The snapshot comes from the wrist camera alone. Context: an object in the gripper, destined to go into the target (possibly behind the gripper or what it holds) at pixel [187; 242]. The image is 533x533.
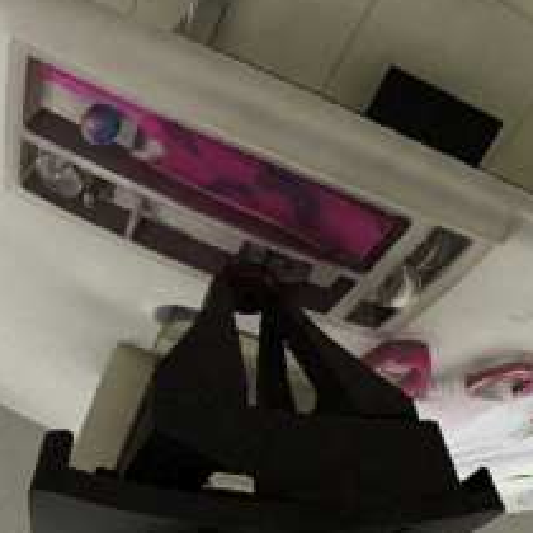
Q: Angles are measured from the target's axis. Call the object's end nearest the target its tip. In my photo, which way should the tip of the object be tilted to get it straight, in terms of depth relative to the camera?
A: Toward the camera
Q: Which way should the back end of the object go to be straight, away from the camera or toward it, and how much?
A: Away from the camera, 10 degrees.
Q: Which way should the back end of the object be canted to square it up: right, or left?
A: It should be canted left.
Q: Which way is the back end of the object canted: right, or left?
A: It's canted right.
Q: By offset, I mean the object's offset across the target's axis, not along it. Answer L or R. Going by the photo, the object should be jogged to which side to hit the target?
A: L
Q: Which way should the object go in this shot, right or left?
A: It should go left.
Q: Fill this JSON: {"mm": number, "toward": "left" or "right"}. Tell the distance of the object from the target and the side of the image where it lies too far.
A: {"mm": 26, "toward": "right"}
